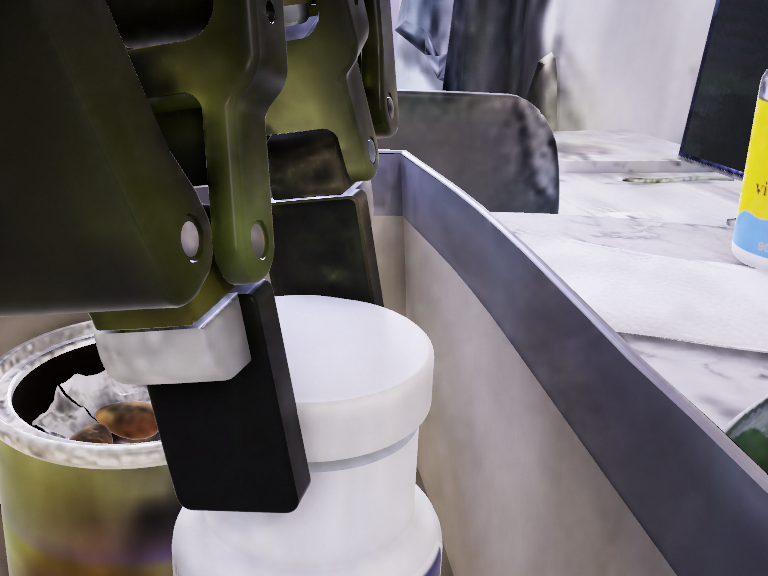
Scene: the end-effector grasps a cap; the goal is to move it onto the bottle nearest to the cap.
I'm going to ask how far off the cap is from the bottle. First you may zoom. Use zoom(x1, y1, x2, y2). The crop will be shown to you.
zoom(110, 176, 510, 576)
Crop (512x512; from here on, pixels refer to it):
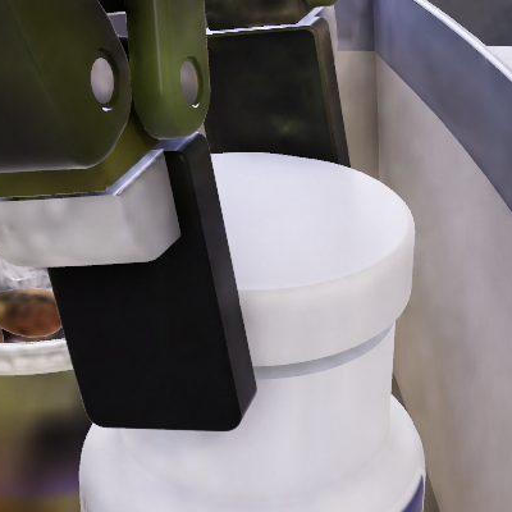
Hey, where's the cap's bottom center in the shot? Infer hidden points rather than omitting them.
(251, 277)
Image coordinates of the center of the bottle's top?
(256, 300)
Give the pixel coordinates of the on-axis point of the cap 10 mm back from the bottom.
(251, 215)
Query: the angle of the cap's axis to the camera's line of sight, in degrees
61°
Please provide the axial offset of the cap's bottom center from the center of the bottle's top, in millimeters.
3.0 mm
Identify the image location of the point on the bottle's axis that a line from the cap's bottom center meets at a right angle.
(256, 282)
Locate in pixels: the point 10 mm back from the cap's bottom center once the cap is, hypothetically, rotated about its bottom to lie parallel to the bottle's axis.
(251, 215)
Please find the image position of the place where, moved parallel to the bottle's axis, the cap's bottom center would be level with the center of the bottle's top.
(250, 295)
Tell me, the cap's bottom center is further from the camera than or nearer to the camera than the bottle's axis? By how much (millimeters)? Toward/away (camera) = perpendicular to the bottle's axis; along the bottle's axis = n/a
further, 1.5 mm
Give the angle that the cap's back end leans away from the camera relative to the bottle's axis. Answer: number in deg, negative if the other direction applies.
-1
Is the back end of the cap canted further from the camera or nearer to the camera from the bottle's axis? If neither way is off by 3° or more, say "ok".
ok
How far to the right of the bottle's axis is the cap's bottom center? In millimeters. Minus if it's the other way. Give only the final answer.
-0.8
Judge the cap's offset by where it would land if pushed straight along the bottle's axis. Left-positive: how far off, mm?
0.8 mm
